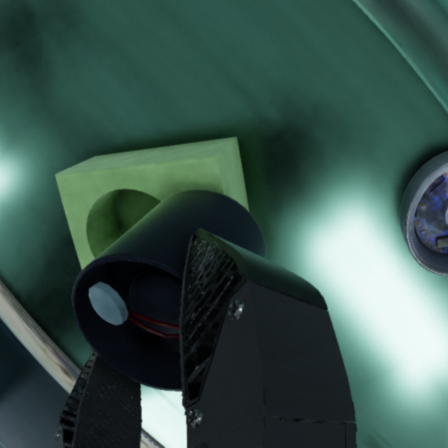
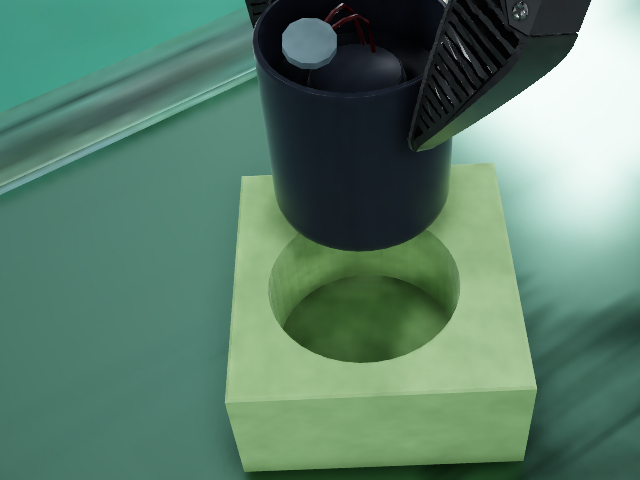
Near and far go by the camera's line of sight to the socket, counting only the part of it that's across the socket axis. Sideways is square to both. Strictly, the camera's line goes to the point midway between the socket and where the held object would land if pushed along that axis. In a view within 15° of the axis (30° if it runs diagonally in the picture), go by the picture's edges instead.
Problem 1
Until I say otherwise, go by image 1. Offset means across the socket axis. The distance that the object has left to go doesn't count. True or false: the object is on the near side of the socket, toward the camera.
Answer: True
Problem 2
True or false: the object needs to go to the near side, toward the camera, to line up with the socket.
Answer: False
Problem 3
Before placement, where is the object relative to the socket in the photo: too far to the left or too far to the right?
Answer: It's too far to the right.
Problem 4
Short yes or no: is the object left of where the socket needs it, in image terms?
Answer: No
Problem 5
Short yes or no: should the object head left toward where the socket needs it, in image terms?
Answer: Yes
